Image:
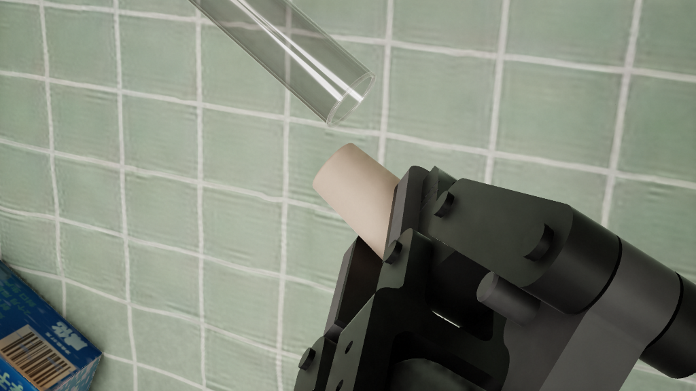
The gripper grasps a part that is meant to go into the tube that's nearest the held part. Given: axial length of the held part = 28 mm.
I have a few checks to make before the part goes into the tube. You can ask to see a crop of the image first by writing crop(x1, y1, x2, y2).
crop(110, 20, 410, 320)
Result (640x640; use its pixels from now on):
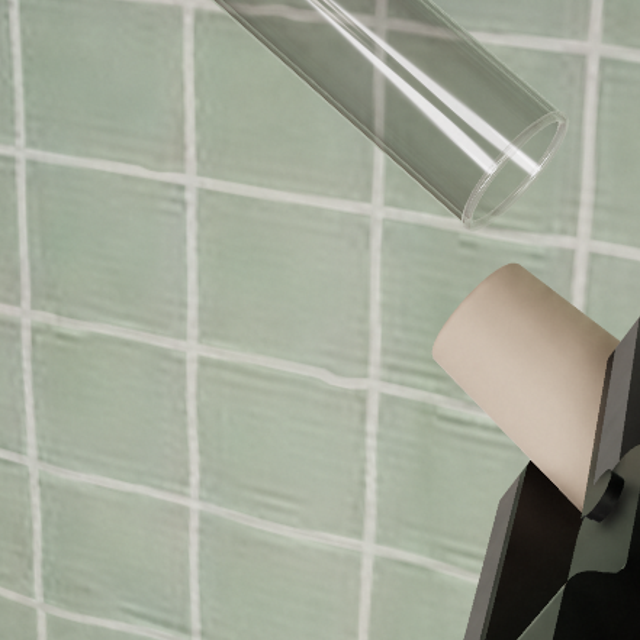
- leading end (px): [473, 309]
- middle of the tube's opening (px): [519, 174]
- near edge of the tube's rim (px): [508, 162]
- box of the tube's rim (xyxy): [474, 123, 564, 225]
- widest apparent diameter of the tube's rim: 132 px
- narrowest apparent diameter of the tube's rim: 32 px
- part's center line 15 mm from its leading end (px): [565, 390]
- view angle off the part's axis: 77°
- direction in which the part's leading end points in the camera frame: [-0.73, -0.66, 0.19]
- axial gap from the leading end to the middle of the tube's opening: 10.8 mm
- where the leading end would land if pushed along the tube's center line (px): [408, 250]
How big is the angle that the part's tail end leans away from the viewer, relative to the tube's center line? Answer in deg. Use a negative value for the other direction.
-1
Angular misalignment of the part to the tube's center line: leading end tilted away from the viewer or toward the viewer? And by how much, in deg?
away, 1°
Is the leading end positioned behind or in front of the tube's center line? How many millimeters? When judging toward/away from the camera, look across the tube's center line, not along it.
in front, 16.4 mm
